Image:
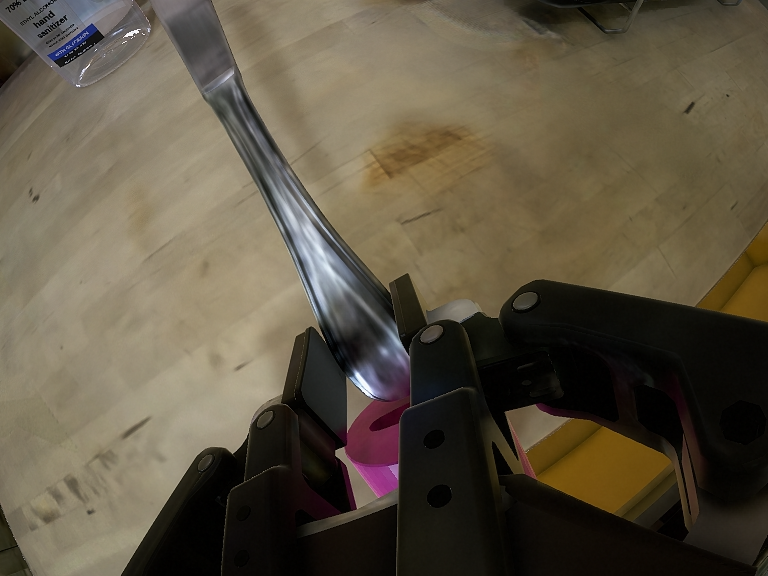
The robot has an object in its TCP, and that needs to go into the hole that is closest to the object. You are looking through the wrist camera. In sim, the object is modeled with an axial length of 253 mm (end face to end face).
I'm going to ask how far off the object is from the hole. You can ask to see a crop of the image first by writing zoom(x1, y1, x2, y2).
zoom(180, 150, 590, 560)
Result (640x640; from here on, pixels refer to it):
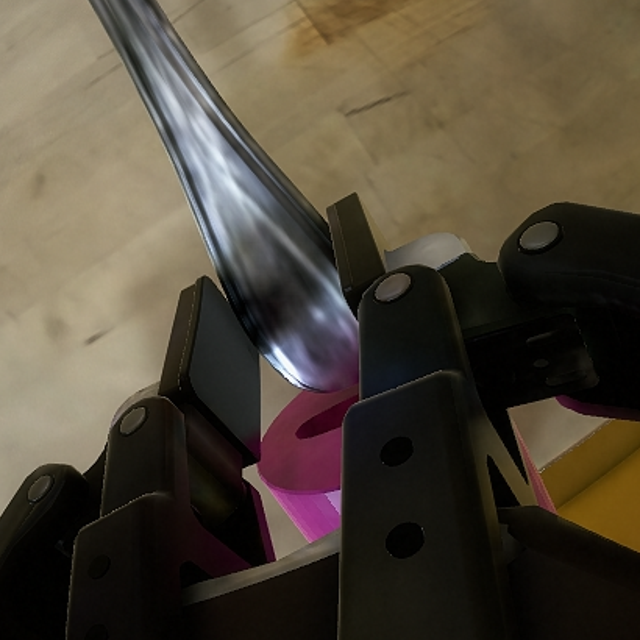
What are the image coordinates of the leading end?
[354, 384]
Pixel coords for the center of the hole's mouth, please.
[363, 403]
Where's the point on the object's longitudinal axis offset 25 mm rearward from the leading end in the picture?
[295, 289]
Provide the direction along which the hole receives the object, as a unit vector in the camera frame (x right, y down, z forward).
[0.49, 0.86, 0.15]
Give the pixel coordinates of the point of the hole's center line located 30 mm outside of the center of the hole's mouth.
[291, 283]
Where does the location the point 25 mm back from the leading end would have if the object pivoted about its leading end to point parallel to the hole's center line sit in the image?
[296, 287]
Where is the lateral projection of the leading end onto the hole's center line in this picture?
[358, 395]
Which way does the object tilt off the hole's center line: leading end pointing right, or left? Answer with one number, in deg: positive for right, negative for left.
1
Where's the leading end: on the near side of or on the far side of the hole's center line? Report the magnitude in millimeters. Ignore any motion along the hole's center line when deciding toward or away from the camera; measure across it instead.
Far side, 6.1 mm
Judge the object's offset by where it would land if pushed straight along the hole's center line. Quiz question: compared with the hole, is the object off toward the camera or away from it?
Away from it
